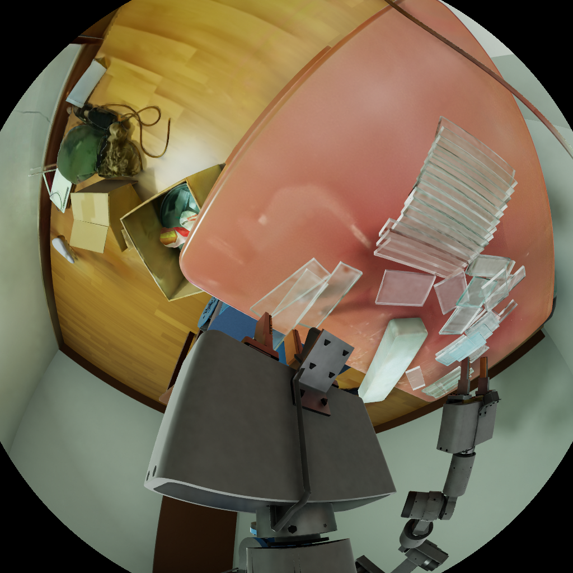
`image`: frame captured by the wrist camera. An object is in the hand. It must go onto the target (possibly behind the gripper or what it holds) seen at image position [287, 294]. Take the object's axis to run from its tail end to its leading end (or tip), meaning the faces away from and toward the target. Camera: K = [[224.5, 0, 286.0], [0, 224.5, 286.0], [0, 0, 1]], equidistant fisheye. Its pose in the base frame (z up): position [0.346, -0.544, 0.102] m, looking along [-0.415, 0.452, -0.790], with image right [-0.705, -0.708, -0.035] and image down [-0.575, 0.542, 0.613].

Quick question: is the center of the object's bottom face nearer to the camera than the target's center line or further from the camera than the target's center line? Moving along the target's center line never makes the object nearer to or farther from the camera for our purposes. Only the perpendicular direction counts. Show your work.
Leading end at (287, 314), target at (287, 294)
Gap along the axis ≈ 20.2 mm
Pushed straight on, it lands at (288, 300)
Its miss has a component of 5.9 px further from the camera
Scale that way ≈ 0.75 px/mm
Offset = 5.9 / 0.75 = 7.9 mm
Final answer: Further
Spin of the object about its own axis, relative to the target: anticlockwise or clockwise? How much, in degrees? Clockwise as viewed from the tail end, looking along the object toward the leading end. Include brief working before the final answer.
Across its leading end, its midline runs from (260, 348) to (317, 275)
Matched to the target, that would run from (255, 345) to (321, 279)
So it's rolled about 7° anticlockwise
Final answer: Anticlockwise, 7°
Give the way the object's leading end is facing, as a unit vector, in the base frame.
[-0.08, 0.36, -0.93]
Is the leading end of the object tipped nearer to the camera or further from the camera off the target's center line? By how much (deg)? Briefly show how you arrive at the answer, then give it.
Leading end at (287, 314)
10 mm back along its center line: (289, 319)
If it were straight, that would be at (287, 321)
The difference has a component of 2.4 px nearer to the camera
At about 0.74 px/mm, that's 2.4 / 0.74 = 3.2 mm
Its tail end leans asin(3.2 / 10) = 19° that way, so its leading end points further from the camera
Final answer: Further, 19°
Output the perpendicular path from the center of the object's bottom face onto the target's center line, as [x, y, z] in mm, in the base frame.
[6.0, -5.3, 0.0]
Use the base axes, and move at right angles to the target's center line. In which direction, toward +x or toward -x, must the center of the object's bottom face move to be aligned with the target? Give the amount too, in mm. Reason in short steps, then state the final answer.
Move to the right ≈ -0.8 mm, along [-0.73, -0.69, 0.00]
Move further from the camera ≈ -7.9 mm, along [-0.69, 0.73, 0.00]
x: -0.8 × -0.73 + -7.9 × -0.69 = 6.0 mm
Final answer: +x, 6.0 mm
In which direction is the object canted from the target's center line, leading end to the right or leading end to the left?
Left
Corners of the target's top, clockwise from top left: (249, 309), (314, 259), (331, 276), (266, 322)
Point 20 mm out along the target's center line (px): (286, 308)
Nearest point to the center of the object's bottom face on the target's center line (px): (286, 308)
